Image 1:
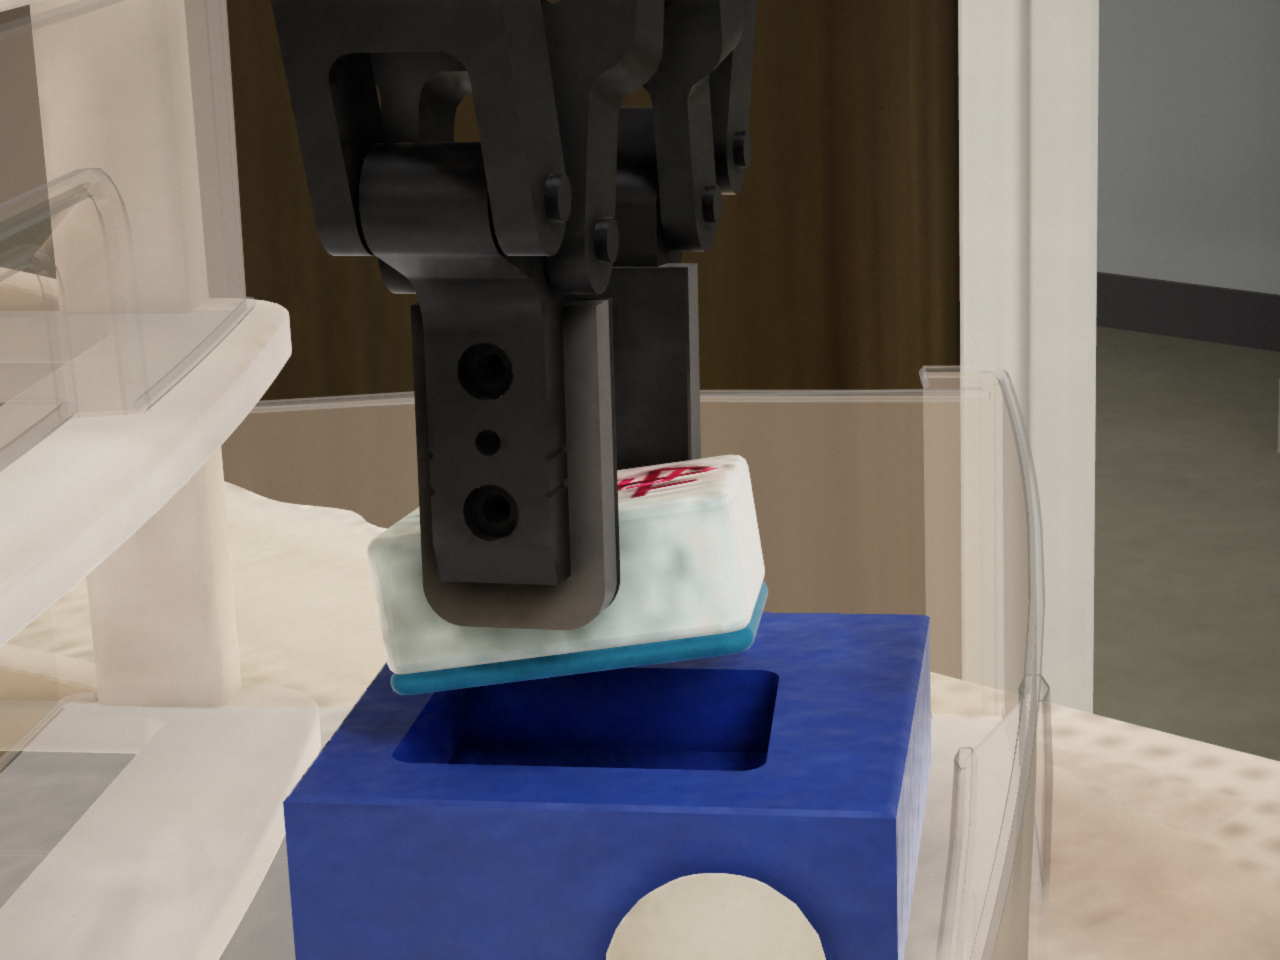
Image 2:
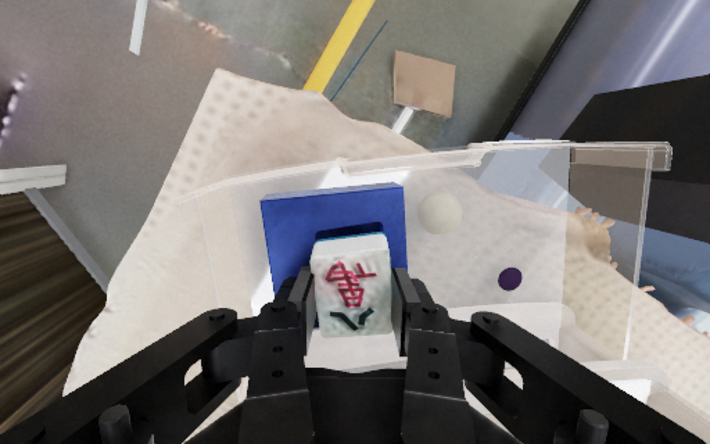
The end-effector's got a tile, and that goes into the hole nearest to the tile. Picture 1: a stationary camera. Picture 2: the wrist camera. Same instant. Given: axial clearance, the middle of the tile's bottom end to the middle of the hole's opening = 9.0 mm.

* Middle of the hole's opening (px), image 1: [598, 714]
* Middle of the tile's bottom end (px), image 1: [593, 645]
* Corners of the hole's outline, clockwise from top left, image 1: [452, 664], [792, 670], [761, 771], [386, 762]
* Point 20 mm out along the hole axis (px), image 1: [591, 561]
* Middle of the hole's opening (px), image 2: [352, 267]
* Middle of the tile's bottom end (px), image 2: [353, 274]
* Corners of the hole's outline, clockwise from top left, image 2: [313, 228], [382, 221], [388, 303], [323, 311]
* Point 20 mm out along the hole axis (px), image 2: [356, 282]
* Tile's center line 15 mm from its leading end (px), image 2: [353, 291]
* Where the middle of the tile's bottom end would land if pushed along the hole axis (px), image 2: [351, 268]
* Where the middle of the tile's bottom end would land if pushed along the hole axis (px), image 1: [596, 713]
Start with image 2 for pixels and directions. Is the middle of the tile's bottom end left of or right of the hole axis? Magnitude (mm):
Left, 0.5 mm
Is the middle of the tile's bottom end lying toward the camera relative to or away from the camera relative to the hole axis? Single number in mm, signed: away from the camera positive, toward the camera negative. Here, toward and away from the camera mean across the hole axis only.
0.2
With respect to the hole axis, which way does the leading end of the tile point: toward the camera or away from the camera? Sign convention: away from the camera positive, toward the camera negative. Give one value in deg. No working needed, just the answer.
-7
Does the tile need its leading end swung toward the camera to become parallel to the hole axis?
No
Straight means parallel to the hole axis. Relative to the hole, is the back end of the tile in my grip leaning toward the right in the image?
No
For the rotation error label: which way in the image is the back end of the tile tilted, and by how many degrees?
Left, 8°
